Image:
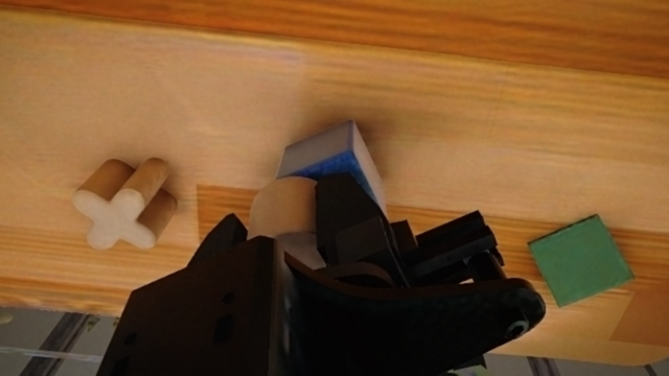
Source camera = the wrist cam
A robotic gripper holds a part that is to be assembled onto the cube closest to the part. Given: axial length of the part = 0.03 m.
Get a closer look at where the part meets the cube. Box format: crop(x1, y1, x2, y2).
crop(210, 70, 480, 340)
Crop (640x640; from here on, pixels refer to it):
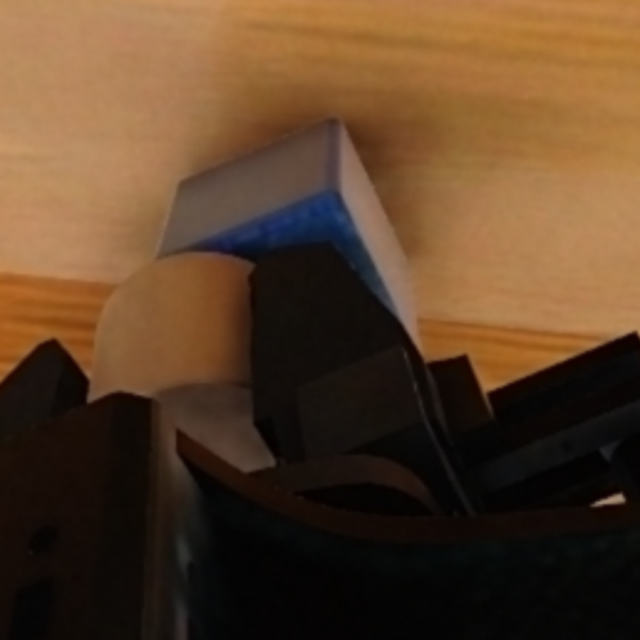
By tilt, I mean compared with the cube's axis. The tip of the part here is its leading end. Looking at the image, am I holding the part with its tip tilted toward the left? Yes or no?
Yes
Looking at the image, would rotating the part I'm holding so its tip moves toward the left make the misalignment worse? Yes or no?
Yes
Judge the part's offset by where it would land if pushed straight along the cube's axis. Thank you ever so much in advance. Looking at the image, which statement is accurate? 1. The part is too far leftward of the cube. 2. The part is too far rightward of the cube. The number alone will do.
1
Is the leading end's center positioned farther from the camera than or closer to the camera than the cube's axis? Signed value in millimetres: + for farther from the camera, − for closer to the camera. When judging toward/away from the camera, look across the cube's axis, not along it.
3.9
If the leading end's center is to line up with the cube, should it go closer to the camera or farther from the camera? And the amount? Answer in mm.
Closer, 3.9 mm
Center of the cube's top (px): [287, 321]
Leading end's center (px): [201, 341]
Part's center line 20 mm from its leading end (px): [203, 429]
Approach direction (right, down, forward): [0.05, -0.50, 0.87]
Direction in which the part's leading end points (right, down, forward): [-0.08, -0.50, 0.86]
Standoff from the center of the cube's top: 2.4 mm
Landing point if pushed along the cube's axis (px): [203, 331]
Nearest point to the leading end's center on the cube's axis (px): [286, 330]
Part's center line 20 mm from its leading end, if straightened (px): [182, 428]
